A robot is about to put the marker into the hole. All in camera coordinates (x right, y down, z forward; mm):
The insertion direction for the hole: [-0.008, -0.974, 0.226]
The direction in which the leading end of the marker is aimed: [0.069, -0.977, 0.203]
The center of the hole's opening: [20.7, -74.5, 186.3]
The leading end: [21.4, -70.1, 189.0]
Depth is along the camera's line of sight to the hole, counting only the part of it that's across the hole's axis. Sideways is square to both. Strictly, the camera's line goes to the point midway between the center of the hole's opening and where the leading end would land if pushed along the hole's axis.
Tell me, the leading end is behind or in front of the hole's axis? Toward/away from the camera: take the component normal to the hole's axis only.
Behind
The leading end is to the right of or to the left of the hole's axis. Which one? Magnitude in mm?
0.2 mm right
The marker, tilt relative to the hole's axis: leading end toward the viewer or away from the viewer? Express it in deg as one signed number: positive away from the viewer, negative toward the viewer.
-1
